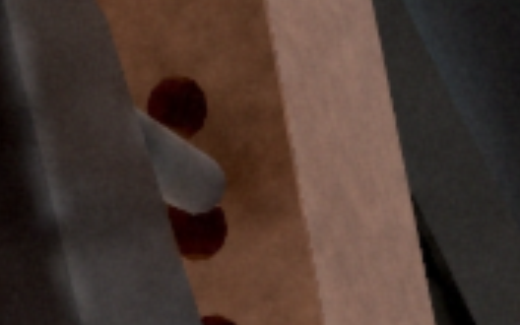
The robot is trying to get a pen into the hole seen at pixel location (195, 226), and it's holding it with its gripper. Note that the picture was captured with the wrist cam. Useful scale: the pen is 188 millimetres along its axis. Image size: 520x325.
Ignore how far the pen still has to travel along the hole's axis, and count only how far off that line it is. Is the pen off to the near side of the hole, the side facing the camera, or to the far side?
near
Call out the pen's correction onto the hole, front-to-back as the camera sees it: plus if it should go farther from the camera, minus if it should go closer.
+3 mm
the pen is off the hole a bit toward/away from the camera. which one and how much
toward, 3 mm
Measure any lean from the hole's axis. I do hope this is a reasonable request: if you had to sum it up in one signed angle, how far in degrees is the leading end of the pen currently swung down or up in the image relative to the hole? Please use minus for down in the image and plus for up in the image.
-7°
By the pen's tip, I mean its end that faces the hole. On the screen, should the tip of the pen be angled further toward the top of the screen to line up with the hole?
Yes
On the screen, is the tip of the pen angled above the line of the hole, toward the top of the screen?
No
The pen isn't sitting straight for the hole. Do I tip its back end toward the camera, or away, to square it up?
Away
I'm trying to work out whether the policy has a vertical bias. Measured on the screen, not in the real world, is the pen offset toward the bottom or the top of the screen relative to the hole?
Top
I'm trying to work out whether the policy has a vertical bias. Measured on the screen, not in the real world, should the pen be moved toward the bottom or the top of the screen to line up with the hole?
Bottom
